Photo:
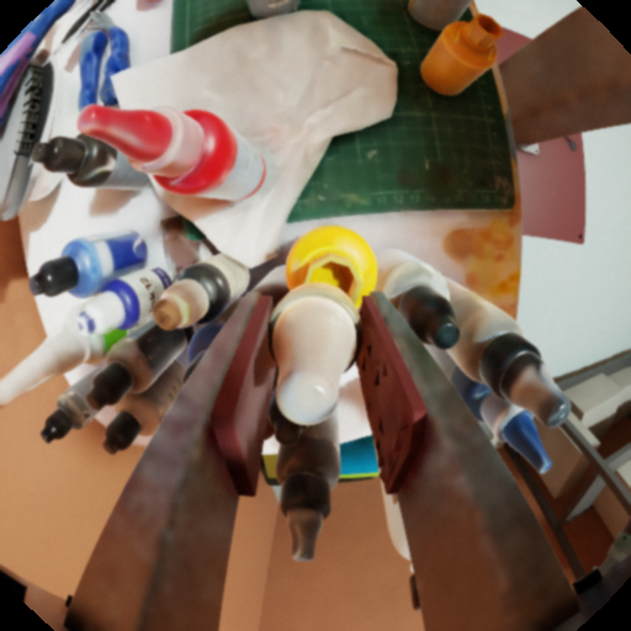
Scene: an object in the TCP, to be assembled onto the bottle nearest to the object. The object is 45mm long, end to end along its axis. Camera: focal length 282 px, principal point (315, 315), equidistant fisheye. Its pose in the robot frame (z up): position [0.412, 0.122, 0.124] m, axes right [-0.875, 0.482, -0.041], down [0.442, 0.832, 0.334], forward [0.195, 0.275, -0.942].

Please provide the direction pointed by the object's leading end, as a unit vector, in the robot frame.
[0.09, 0.14, -0.99]
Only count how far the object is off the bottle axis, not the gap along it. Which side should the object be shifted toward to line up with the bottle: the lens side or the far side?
the lens side
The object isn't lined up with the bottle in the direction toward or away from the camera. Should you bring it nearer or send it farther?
Nearer
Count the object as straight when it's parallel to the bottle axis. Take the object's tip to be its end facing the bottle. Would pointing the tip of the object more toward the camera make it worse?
No
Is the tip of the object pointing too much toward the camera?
No
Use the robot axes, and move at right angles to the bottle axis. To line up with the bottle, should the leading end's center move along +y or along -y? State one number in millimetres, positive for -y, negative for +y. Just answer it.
5
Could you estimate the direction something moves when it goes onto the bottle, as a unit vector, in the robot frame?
[0.00, 0.00, -1.00]
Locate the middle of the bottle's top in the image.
(332, 285)
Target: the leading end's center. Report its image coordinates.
(316, 323)
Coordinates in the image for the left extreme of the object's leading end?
(275, 321)
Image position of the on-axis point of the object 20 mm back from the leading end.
(313, 343)
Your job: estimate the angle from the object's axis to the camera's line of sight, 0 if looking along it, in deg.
12
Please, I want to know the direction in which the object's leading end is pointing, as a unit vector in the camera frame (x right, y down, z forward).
[0.03, -0.18, 0.98]
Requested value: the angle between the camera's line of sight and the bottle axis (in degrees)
13
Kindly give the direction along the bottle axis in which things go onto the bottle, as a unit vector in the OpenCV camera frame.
[0.04, -0.33, 0.94]
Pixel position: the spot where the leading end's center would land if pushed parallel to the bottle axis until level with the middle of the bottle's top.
(317, 311)
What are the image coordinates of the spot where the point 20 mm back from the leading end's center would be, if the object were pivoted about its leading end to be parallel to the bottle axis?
(313, 357)
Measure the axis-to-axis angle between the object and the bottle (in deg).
9
